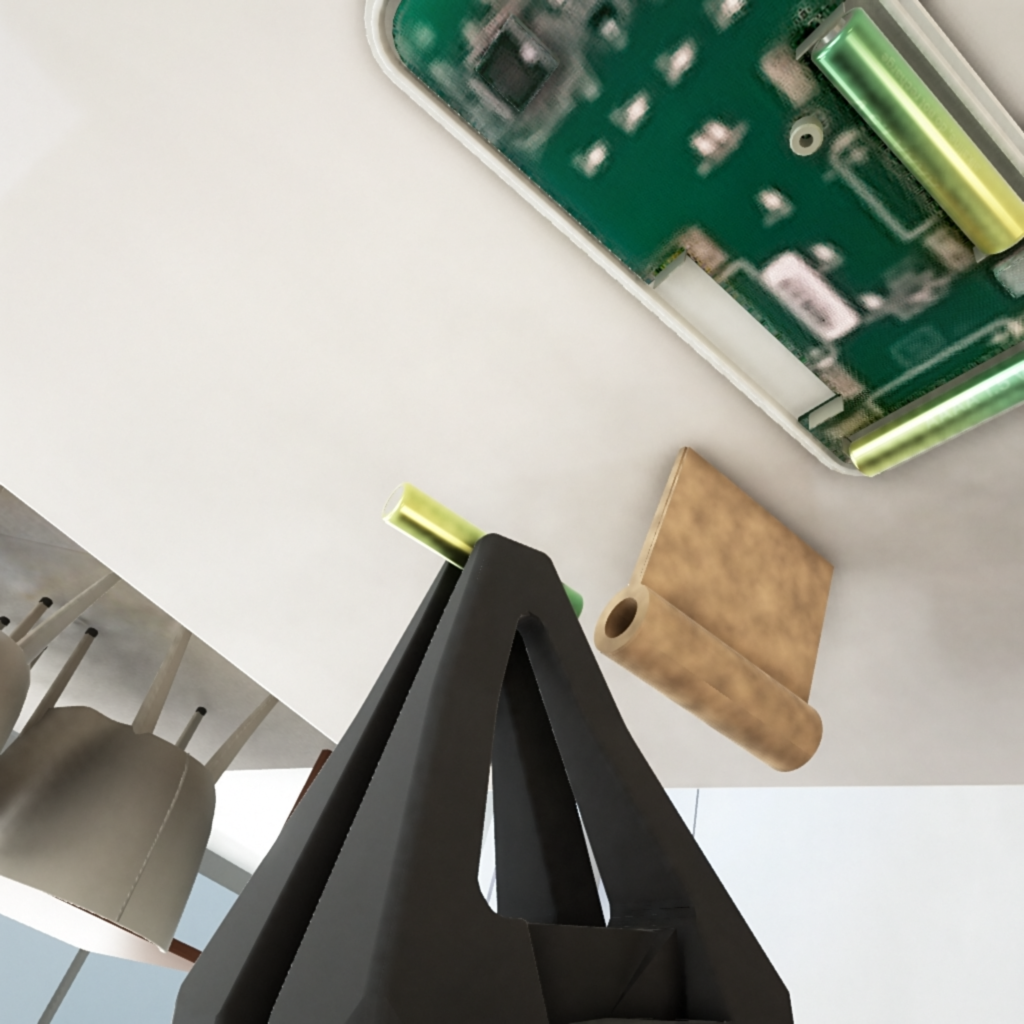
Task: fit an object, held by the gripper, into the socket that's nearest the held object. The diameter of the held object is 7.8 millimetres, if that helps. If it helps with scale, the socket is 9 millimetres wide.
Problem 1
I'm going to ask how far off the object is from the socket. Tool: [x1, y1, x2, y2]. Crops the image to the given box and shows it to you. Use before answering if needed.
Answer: [540, 580, 660, 700]
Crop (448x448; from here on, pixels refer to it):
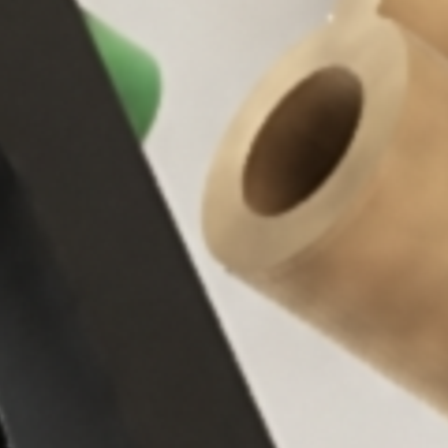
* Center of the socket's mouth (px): [301, 140]
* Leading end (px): [126, 127]
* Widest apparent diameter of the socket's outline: 174 px
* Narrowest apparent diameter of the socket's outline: 86 px
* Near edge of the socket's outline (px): [339, 164]
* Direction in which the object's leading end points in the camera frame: [0.76, 0.51, 0.41]
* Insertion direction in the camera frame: [0.77, 0.55, 0.31]
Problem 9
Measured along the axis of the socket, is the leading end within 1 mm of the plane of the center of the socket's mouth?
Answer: No
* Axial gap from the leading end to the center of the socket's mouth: 8.9 mm
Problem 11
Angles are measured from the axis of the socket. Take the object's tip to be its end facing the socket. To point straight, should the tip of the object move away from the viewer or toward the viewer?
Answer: toward
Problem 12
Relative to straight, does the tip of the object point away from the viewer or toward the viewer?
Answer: away
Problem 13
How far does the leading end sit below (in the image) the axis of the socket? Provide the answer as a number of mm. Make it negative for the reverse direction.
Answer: 4.6
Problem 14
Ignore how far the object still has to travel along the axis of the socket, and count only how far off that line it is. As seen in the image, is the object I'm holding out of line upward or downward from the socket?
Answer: downward
